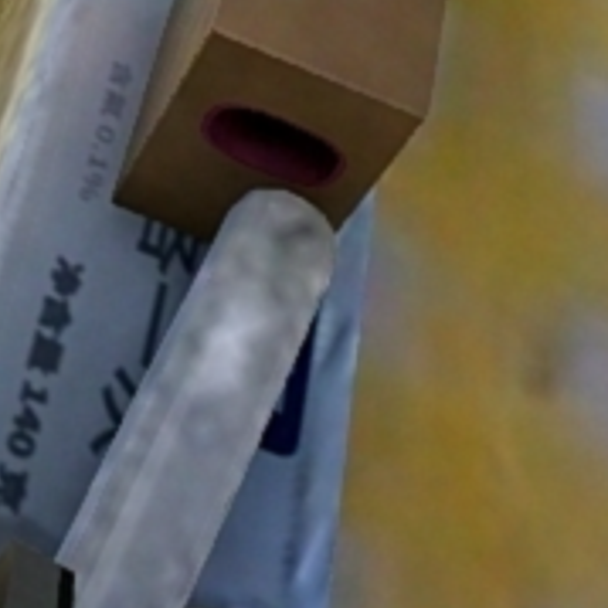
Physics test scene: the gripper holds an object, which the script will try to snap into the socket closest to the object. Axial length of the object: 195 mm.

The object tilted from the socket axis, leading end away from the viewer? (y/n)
no
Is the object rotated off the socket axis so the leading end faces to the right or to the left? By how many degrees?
13 degrees right
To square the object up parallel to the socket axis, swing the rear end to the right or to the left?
right
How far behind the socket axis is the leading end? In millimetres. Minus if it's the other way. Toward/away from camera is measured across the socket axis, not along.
6.8
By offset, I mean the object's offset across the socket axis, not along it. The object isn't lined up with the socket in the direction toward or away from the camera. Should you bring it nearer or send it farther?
Nearer
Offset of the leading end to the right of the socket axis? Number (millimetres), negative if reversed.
4.7
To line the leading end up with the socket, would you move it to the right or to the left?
left
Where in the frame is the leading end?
(300, 202)
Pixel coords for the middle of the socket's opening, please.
(273, 145)
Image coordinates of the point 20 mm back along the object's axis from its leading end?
(233, 334)
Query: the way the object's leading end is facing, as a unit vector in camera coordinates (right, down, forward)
[0.41, -0.68, 0.61]
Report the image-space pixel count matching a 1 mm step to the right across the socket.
8.5
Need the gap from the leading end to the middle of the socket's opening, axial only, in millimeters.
1.9
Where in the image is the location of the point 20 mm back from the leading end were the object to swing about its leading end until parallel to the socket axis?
(271, 339)
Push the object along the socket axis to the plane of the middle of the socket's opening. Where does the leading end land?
(303, 190)
